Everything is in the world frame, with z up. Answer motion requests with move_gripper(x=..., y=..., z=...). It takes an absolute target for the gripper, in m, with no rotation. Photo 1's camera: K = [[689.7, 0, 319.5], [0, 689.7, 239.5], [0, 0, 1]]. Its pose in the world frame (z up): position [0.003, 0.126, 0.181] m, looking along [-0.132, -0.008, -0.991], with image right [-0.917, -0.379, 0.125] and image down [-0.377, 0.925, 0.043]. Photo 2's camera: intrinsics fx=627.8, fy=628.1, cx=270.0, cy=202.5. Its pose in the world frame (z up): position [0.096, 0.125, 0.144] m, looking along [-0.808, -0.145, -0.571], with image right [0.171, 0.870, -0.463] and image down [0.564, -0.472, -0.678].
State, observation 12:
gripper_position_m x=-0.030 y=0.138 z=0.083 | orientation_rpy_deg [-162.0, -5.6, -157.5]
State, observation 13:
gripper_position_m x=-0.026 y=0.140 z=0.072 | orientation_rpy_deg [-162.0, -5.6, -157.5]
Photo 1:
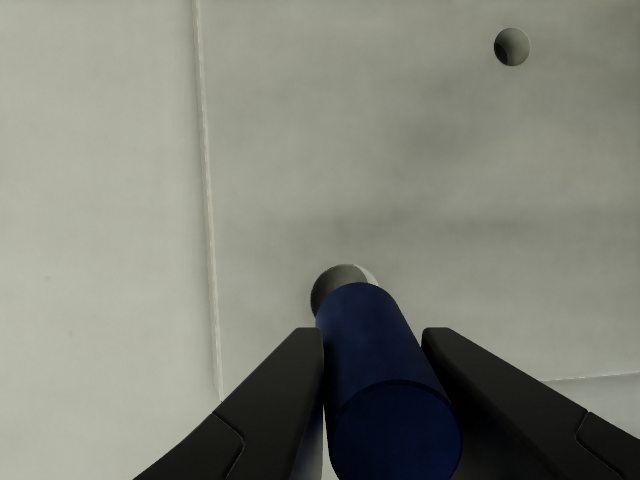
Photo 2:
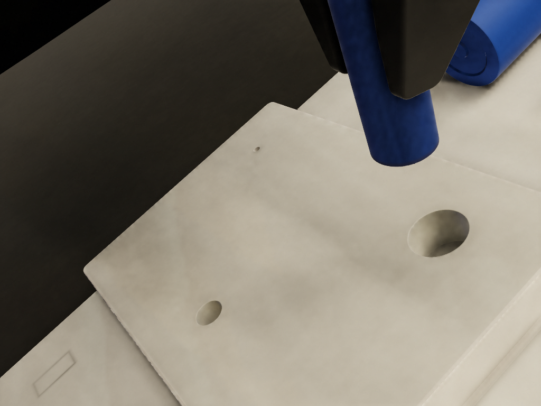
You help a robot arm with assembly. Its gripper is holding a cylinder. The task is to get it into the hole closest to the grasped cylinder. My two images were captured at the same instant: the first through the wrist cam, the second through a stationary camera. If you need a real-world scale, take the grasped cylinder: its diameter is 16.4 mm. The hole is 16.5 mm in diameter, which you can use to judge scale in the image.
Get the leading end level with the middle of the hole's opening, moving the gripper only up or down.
move_gripper(x=-0.026, y=0.140, z=0.039)
